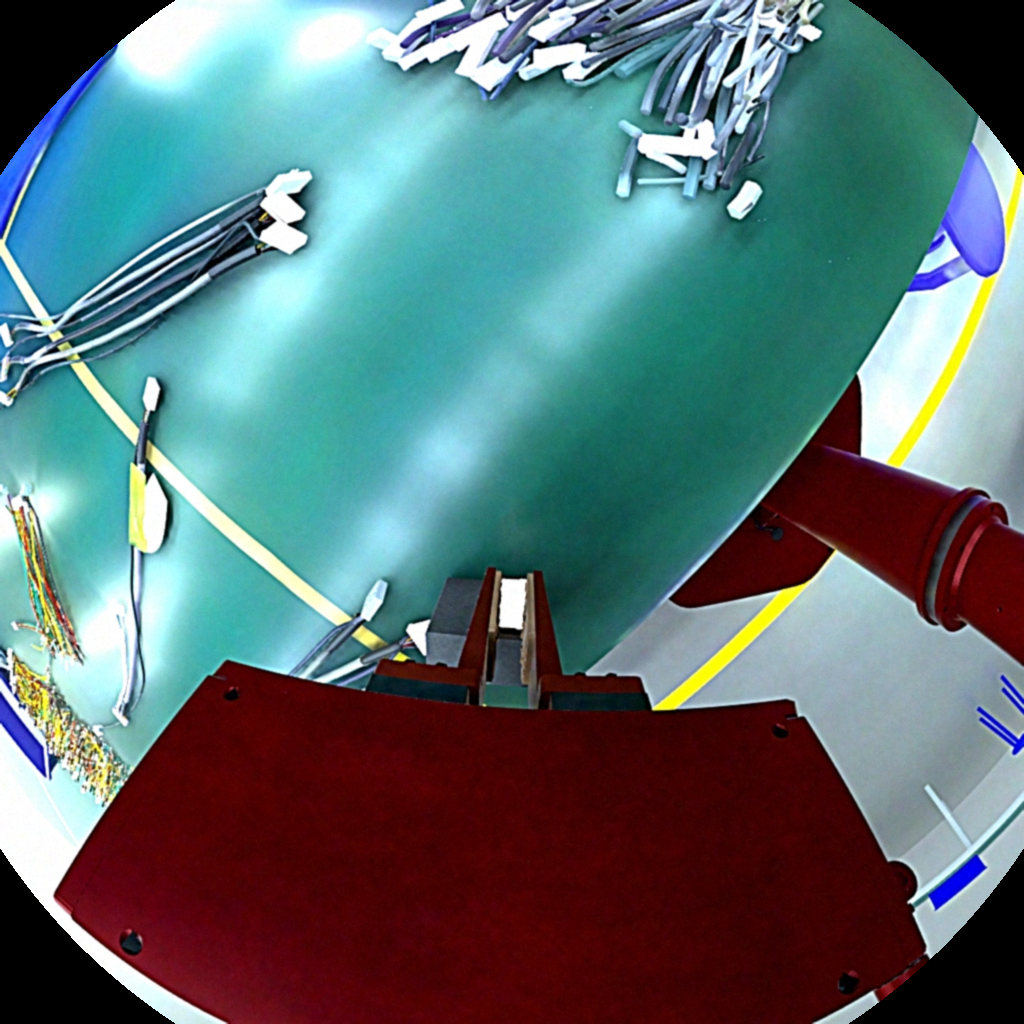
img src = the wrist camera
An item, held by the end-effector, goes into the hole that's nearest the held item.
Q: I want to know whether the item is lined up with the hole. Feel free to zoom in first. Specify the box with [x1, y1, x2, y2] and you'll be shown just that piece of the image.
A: [440, 570, 540, 670]
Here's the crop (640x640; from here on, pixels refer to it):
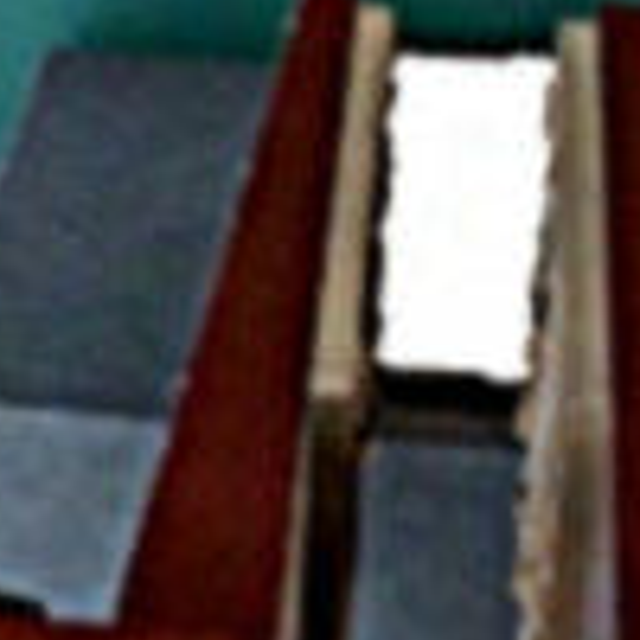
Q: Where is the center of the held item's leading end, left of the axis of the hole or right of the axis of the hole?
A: left
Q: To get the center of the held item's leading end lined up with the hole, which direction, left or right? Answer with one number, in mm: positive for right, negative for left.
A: +2.1
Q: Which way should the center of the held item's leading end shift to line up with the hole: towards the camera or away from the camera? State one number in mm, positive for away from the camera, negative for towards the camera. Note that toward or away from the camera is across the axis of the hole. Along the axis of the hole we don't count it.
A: -2.1
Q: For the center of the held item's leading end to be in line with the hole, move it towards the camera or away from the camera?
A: towards
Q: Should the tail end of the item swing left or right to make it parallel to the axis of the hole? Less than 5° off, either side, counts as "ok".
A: ok
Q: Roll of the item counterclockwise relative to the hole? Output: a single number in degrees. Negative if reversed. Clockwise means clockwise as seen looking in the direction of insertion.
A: +1
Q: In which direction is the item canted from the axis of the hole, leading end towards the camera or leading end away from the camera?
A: away
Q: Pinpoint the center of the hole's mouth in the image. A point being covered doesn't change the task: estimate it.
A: (481, 380)
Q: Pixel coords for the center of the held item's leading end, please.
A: (450, 351)
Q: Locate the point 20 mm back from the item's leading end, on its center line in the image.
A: (472, 83)
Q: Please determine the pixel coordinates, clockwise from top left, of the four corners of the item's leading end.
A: (376, 323), (524, 333), (525, 380), (373, 370)
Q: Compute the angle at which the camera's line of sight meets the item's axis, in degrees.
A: 54°
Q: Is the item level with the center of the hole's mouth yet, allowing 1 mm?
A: yes
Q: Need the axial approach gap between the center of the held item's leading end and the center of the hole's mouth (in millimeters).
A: 0.7 mm
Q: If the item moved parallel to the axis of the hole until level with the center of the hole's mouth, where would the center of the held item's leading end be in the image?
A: (449, 360)
